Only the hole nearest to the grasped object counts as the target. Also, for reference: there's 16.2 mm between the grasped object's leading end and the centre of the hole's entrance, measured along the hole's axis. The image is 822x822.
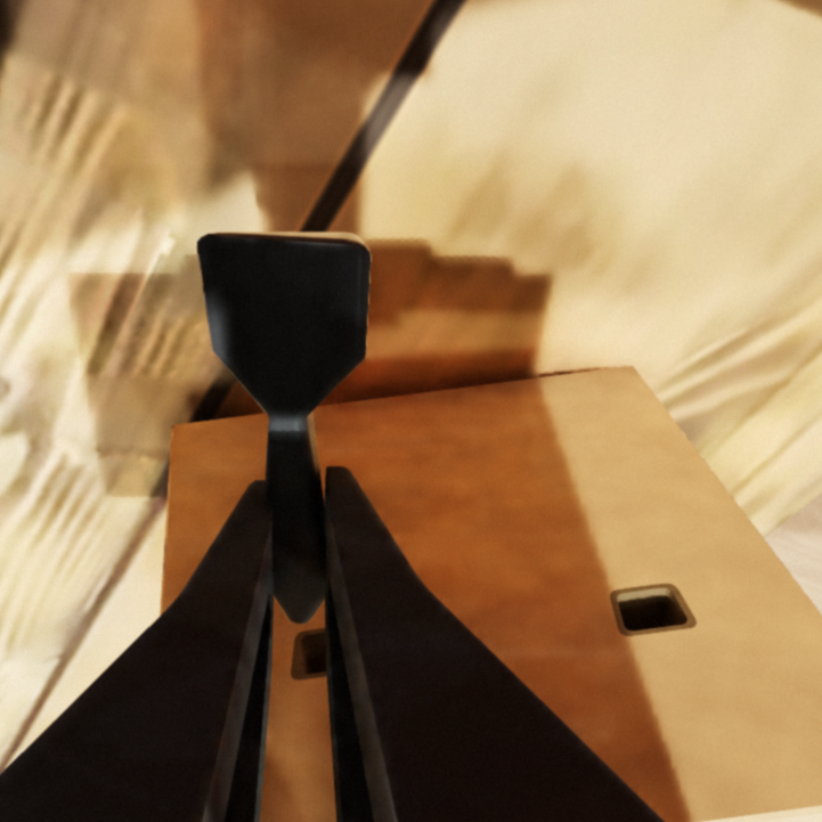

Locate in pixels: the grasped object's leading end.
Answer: (302, 613)
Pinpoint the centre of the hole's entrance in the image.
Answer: (327, 651)
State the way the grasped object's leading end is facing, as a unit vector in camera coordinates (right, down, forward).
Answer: [0.05, 0.84, 0.54]
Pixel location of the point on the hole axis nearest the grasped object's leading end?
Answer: (320, 590)
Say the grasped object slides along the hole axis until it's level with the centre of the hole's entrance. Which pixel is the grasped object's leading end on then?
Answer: (311, 674)
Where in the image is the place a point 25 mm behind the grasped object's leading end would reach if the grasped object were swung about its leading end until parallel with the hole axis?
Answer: (286, 499)
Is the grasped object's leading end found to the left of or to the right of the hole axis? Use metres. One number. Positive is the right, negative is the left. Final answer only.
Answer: -0.0032
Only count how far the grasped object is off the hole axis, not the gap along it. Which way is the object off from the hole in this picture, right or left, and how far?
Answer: Left, 3.2 mm
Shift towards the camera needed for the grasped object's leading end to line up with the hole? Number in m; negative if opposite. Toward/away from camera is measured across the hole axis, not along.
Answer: -0.0038
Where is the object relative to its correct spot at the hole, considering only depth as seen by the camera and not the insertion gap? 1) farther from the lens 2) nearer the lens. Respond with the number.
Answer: 2
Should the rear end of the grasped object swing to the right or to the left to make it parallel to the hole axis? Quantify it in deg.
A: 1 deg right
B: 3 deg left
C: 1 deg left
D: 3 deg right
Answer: B
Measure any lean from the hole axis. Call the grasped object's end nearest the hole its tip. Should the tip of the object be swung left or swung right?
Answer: It should be swung right.
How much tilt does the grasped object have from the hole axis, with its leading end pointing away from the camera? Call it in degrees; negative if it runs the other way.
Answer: 1
